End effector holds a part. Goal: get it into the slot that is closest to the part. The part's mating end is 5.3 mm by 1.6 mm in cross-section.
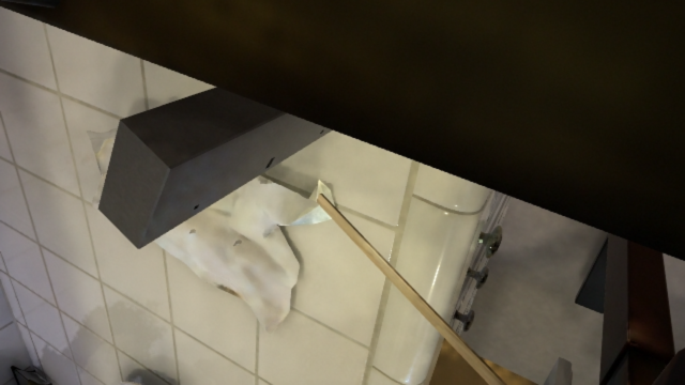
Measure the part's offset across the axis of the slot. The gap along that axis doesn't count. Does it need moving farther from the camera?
Yes.
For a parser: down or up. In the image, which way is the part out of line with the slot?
up
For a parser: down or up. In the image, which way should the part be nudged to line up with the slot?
down
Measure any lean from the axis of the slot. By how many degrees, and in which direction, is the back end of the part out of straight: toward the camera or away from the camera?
18°, toward the camera
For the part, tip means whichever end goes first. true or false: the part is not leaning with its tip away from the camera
false
